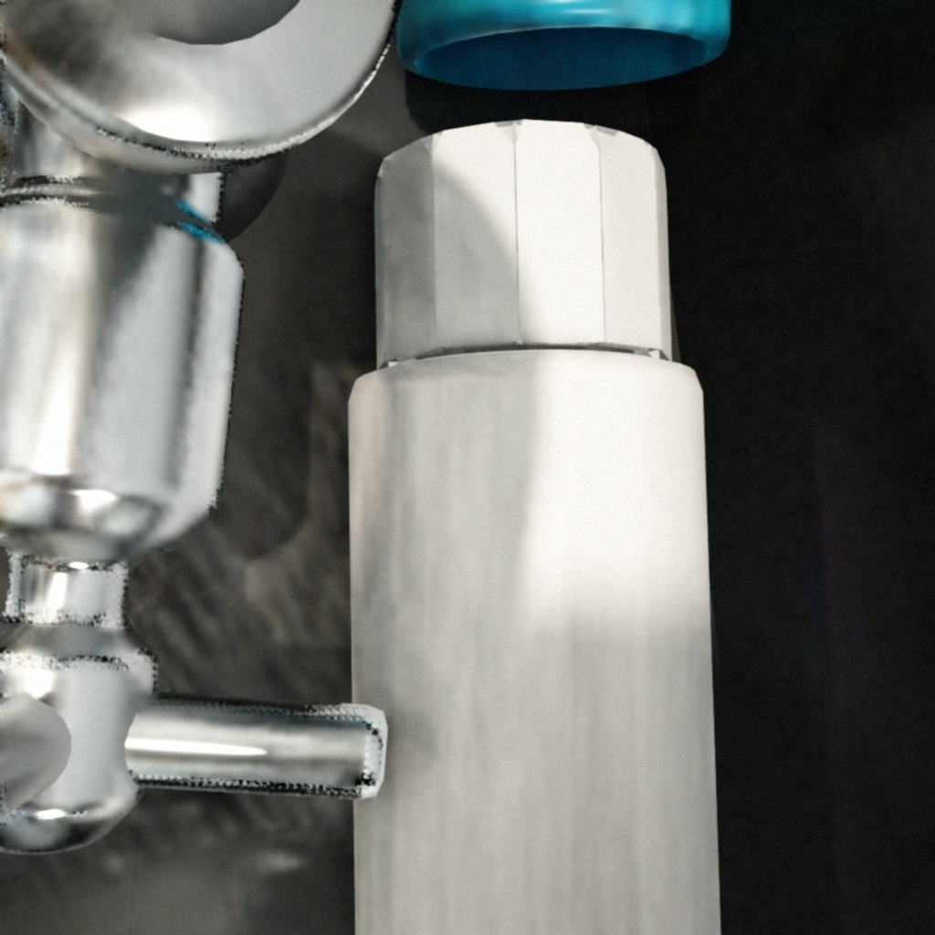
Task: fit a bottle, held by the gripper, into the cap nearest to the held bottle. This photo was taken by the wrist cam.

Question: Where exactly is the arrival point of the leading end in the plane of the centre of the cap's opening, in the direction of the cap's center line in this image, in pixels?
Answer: [517, 49]
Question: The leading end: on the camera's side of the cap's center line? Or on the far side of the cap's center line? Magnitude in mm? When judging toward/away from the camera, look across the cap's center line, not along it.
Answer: camera's side, 7.4 mm
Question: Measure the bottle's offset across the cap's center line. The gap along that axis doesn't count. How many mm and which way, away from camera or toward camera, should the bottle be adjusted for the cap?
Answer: 7.4 mm away from the camera.
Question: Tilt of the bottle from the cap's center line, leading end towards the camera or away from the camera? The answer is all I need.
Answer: away
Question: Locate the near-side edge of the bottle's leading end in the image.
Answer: [513, 118]
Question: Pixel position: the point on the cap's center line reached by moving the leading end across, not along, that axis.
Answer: [561, 182]
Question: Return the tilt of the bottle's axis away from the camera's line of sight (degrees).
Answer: 70°
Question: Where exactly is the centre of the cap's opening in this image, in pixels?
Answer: [560, 61]
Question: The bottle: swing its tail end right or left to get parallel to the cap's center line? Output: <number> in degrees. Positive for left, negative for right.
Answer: 1
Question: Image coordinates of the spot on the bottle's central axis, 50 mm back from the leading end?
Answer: [528, 610]
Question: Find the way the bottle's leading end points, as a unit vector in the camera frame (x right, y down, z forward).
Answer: [-0.02, -1.00, 0.05]
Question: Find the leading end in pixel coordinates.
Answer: [518, 178]
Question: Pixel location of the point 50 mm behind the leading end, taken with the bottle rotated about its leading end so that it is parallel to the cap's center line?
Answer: [522, 588]
